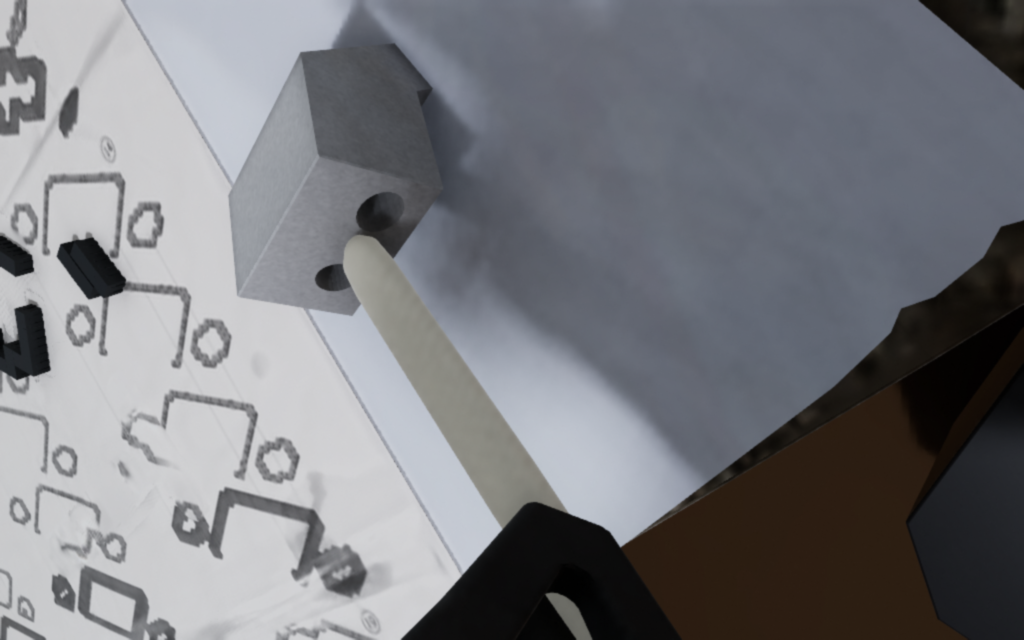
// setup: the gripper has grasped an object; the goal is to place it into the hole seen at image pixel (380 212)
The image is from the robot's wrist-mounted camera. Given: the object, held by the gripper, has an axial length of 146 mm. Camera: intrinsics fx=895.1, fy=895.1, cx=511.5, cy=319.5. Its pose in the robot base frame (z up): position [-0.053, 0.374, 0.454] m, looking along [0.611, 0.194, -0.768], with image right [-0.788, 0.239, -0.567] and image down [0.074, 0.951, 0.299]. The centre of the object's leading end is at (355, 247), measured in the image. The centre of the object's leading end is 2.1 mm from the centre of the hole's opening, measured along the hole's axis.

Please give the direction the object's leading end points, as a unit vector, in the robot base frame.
[0.73, -0.55, -0.41]

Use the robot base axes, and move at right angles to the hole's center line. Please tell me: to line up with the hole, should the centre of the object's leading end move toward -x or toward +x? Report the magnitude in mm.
-x, 9.1 mm

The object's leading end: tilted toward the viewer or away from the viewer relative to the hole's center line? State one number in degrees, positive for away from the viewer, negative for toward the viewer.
11.6

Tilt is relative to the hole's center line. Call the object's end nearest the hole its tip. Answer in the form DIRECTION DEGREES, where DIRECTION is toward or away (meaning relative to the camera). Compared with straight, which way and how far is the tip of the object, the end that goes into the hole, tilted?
away 11.6

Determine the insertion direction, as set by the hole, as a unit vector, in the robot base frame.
[0.47, -0.71, -0.53]

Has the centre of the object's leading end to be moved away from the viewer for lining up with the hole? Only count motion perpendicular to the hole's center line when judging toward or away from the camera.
No

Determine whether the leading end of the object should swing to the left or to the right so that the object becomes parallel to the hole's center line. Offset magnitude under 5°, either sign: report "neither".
Right

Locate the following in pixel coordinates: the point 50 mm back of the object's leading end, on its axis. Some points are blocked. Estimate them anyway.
(449, 390)

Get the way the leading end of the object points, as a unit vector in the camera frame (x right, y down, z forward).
[-0.47, -0.59, 0.65]

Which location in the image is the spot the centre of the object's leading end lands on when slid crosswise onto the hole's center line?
(381, 219)

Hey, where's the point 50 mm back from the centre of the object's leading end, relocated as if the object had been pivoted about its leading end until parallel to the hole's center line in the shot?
(391, 440)

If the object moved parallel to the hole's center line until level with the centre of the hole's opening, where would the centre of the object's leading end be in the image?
(353, 241)
